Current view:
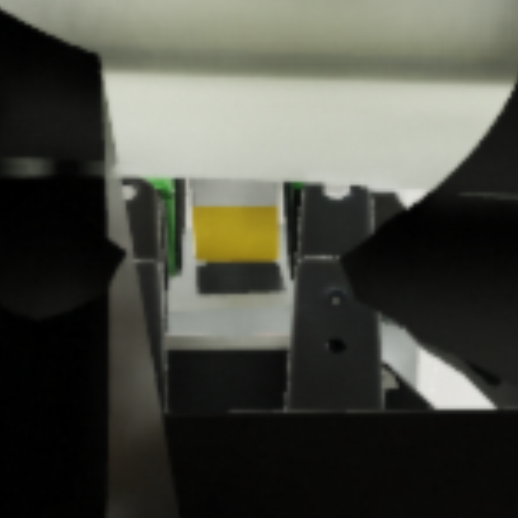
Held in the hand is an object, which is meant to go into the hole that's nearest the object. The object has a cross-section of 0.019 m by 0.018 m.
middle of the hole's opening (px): [239, 277]
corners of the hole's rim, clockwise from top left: [195, 264], [278, 261], [287, 291], [196, 295]
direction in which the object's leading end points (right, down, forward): [0.02, 0.99, 0.12]
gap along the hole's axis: 6 mm
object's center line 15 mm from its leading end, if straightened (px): [235, 197]
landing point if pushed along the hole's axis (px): [237, 287]
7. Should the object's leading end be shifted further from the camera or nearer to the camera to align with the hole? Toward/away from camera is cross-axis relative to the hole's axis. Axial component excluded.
further
